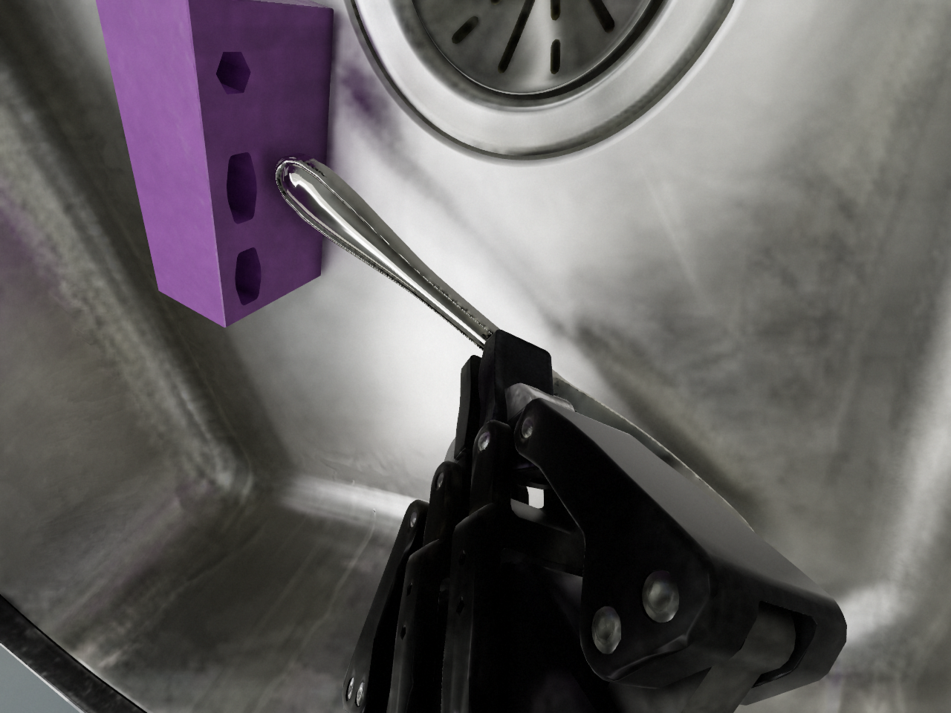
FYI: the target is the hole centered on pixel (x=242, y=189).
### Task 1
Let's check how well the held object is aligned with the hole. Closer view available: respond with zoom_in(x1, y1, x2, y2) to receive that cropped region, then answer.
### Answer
zoom_in(120, 30, 470, 380)
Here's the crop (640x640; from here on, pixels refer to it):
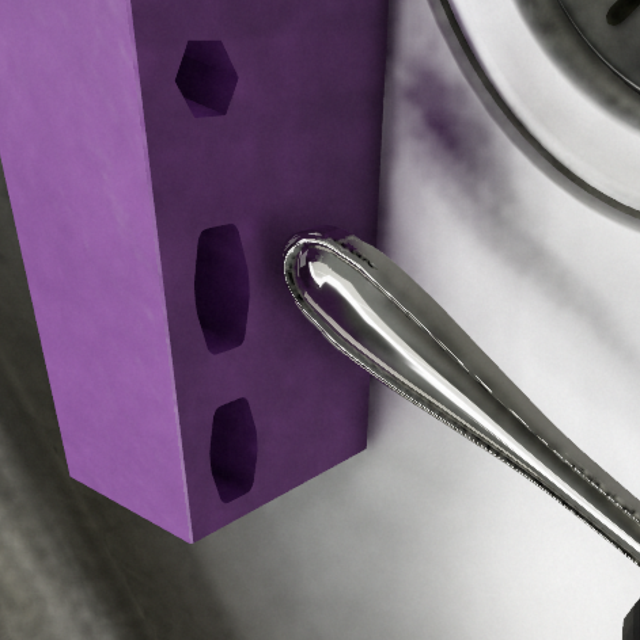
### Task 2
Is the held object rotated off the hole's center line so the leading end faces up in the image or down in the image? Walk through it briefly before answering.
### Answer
Leading end at [291, 246]
50 mm back along its center line: [506, 423]
If it were straight, that would be at [523, 353]
The difference has a component of 70.7 px down in the image
At about 5.65 px/mm, that's 70.7 / 5.65 = 12.5 mm
Its back end leans asin(12.5 / 50) = 14° that way, so its leading end points up in the image
Final answer: up
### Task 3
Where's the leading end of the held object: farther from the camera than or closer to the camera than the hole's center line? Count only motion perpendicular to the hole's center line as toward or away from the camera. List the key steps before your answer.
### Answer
Leading end at [291, 246], hole at [222, 291]
Gap along the axis ≈ 3.0 mm
Pushed straight in, it lands at [277, 240]
Its miss has a component of 33.8 px farther from the camera
Scale that way ≈ 4.26 px/mm
Offset = 33.8 / 4.26 = 7.9 mm
Final answer: farther
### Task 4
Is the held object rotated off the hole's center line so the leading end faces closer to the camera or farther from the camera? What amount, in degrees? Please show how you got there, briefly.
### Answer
If it were straight, the held object would be seen about 50° from end-on
It's seen about 64° from end-on
Its back end leans 64 - 50 = 14° farther from the camera, so its leading end points closer to the camera
Final answer: closer, 14°
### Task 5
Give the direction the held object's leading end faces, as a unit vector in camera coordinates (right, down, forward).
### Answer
[-0.77, -0.63, -0.07]
